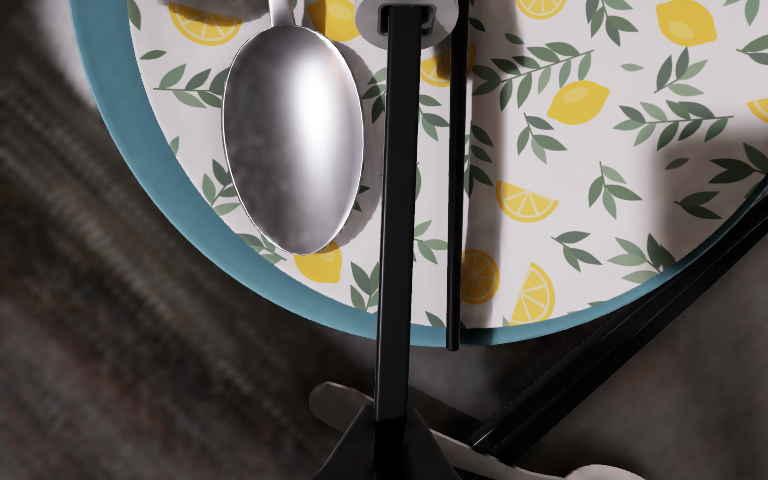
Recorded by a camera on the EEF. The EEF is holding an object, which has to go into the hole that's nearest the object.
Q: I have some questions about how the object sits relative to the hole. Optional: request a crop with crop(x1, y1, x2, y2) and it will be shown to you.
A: crop(330, 0, 510, 180)
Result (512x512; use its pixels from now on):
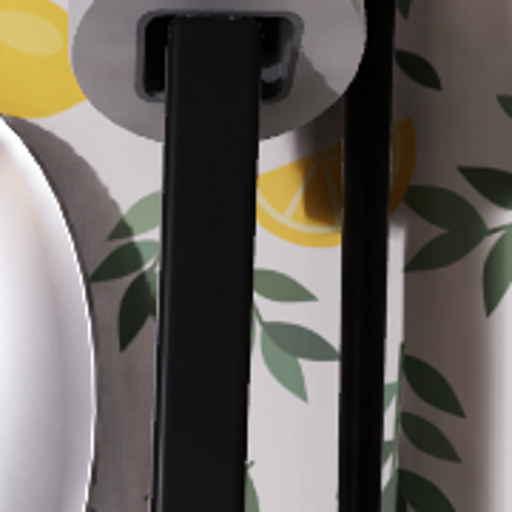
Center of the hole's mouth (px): x=216, y=59
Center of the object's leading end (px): x=214, y=30
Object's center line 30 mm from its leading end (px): x=199, y=429
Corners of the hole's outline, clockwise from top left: x=145, y=14, x=297, y=16, x=281, y=99, x=142, y=98
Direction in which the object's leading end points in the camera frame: [0.04, -1.00, 0.00]

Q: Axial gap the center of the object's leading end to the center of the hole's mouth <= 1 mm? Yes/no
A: Yes
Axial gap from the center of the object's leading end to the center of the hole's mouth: 1 mm
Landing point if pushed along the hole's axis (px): x=214, y=21

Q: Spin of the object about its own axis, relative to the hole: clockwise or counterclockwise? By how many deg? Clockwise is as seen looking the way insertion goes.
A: Clockwise, 1.2 degrees

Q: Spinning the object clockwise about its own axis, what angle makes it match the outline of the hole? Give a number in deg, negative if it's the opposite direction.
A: -1.2

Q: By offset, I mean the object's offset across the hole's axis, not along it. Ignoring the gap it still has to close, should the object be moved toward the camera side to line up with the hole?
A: No

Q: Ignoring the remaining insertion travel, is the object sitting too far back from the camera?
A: No.

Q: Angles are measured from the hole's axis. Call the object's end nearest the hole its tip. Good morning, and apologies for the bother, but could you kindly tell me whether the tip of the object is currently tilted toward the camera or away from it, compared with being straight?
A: Toward

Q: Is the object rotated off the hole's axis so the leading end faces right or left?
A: Right
